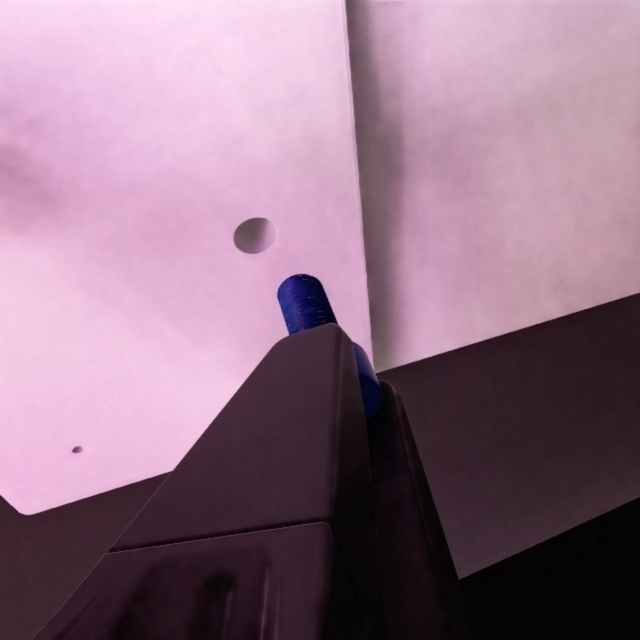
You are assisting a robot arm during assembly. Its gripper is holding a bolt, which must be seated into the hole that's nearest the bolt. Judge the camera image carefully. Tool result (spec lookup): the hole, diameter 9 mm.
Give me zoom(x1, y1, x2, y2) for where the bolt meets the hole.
zoom(160, 150, 400, 390)
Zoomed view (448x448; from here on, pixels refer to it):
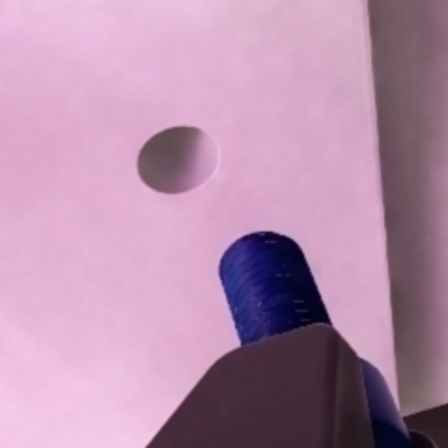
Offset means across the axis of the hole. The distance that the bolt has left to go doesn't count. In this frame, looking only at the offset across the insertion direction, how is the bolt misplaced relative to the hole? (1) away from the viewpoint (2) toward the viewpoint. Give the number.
2
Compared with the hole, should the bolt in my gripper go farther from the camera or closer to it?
It should go farther from the camera.
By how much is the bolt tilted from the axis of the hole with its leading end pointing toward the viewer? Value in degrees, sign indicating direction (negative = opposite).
-7
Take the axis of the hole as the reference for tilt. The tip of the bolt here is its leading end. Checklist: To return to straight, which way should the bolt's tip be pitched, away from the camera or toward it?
The tip should be pitched 7° toward the camera.
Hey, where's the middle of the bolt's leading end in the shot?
x=261, y=264
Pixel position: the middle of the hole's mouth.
x=178, y=161
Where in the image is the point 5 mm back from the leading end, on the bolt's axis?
x=272, y=295
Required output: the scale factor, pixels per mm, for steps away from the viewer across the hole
7.2
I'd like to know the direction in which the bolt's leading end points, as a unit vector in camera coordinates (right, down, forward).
[-0.23, -0.61, 0.76]
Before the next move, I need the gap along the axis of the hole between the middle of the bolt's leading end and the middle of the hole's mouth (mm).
21.8 mm
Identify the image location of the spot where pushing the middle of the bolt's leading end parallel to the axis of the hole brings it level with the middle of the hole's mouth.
x=209, y=131
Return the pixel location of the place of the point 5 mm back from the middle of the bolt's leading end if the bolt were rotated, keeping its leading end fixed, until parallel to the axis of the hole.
x=274, y=299
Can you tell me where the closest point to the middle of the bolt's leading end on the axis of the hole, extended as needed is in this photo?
x=225, y=296
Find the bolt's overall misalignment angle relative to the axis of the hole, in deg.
7°
